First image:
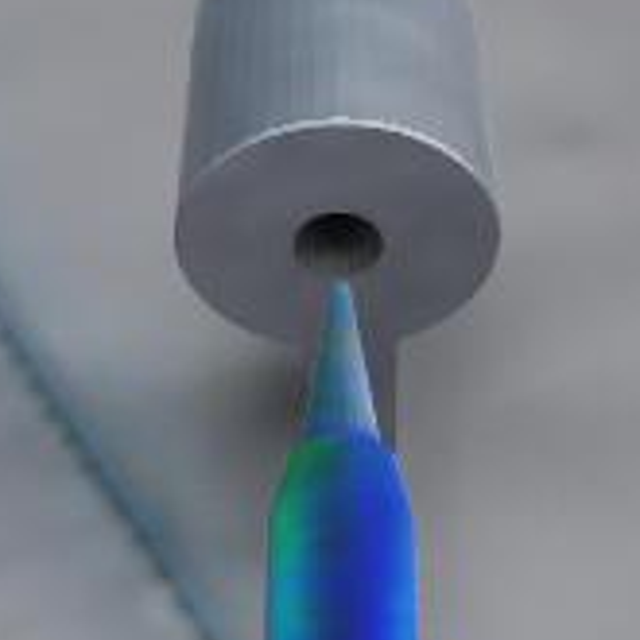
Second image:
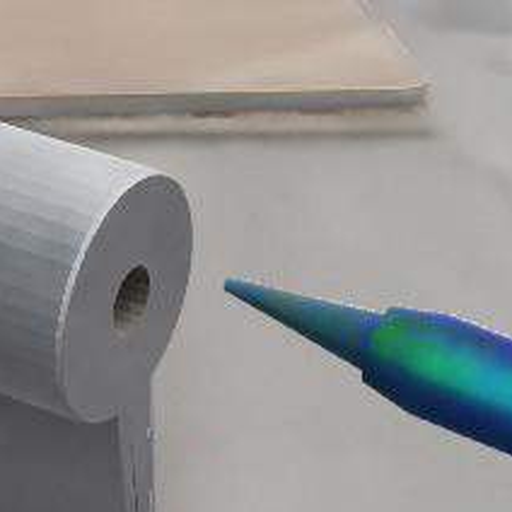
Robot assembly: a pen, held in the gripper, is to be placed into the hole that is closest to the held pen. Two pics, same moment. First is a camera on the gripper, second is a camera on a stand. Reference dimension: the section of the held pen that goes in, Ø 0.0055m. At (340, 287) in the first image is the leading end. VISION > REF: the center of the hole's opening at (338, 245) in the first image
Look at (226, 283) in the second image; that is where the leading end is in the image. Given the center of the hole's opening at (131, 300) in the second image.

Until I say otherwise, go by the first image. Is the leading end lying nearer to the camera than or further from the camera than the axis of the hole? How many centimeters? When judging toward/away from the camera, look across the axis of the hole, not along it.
Nearer, 0.65 cm
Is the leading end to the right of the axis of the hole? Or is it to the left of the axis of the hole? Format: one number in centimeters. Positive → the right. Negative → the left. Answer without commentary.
0.01
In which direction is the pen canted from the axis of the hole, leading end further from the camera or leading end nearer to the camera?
Nearer
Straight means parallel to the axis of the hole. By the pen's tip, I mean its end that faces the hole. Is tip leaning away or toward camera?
toward
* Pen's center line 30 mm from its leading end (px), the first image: (340, 590)
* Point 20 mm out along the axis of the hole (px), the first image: (340, 404)
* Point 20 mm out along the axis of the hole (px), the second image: (286, 352)
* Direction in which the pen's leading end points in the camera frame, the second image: [-0.89, -0.38, 0.24]
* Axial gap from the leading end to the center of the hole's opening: 1.22 cm
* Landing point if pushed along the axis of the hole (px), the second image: (131, 252)
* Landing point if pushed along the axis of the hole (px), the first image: (338, 194)
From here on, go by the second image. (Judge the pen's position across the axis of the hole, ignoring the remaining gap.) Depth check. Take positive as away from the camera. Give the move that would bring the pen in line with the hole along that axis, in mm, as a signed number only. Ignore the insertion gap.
+4.0
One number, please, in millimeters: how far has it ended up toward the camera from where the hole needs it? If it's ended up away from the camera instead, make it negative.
+4.0 mm
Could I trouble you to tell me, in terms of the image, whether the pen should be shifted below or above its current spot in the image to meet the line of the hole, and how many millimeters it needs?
Below, 5.2 mm
